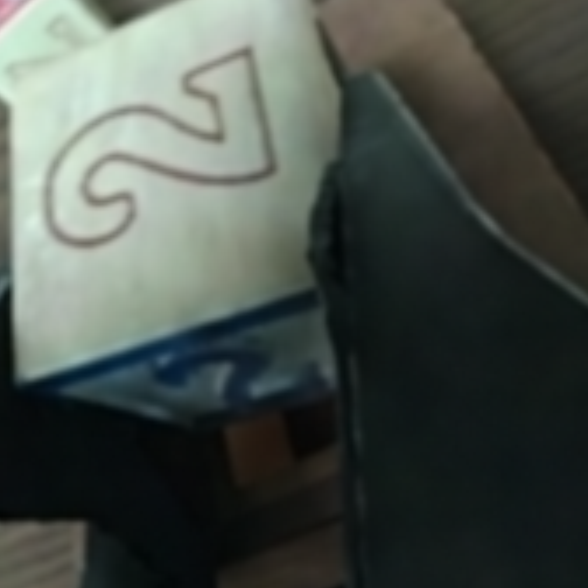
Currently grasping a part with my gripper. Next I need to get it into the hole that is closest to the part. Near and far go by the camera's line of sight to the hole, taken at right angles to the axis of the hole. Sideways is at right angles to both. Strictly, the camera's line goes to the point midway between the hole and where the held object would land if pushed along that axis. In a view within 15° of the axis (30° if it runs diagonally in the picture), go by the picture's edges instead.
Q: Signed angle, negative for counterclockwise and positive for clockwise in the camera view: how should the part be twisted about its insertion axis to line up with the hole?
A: -8°

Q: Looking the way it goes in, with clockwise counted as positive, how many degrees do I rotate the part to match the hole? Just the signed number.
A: -8

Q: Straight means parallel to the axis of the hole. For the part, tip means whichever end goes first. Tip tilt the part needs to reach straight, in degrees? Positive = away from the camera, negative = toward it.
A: -9°

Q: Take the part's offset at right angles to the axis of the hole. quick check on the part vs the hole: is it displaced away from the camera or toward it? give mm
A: away from the camera, 4.1 mm
